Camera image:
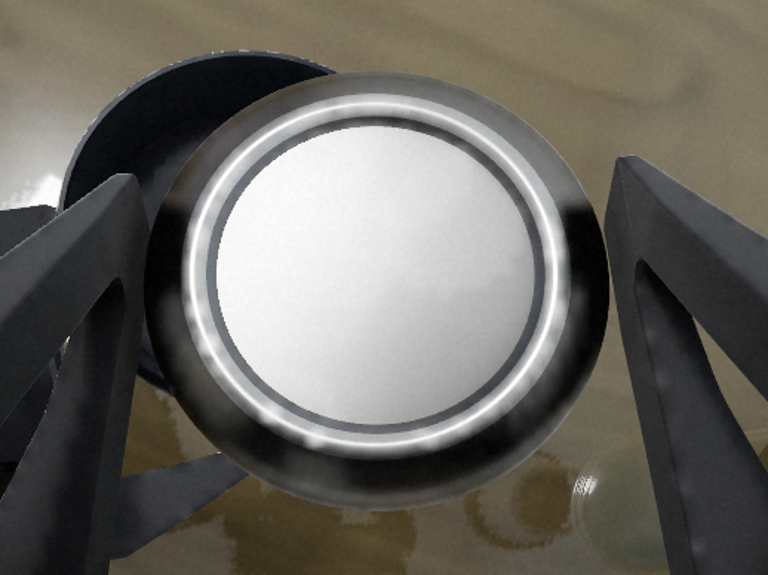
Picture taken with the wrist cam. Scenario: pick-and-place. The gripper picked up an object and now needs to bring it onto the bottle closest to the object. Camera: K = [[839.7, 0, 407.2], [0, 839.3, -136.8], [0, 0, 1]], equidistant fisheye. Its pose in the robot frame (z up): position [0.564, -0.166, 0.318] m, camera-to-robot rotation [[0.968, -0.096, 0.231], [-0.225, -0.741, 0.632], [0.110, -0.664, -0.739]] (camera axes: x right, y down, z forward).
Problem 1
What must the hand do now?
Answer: Tilt the object's upper end 5° right, pivoting on its lower end. Move the object 1.95 cm left and 1.13 cm up in the image. Then push it straight on.
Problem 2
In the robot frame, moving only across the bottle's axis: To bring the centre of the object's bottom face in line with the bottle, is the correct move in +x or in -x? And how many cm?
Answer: 1.64 cm -x
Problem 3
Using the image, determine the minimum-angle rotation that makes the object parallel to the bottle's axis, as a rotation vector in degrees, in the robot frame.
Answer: [0, 5, 0]
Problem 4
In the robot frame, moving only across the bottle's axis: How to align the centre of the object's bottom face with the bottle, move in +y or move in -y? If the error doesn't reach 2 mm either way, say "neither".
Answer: +y
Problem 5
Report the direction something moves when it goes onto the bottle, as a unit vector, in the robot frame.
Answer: [0.00, 0.00, -1.00]
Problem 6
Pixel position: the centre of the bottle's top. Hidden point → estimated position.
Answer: (245, 217)
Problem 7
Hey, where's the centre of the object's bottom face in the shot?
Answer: (376, 287)
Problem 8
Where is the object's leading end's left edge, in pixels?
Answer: (152, 273)
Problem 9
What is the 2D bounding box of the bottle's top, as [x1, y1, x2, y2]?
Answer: [57, 49, 440, 408]
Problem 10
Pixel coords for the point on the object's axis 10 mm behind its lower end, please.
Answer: (375, 273)
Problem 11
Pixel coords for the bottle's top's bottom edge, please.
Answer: (230, 411)
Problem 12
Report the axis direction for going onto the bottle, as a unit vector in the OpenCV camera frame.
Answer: [-0.11, 0.66, 0.74]
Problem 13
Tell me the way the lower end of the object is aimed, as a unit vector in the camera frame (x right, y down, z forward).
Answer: [-0.02, 0.65, 0.76]
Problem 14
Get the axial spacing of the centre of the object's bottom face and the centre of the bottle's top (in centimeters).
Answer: 0.58
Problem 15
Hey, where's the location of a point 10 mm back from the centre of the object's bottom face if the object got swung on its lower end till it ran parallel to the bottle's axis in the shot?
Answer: (382, 271)
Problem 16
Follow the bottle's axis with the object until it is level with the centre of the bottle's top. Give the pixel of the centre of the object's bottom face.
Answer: (373, 296)
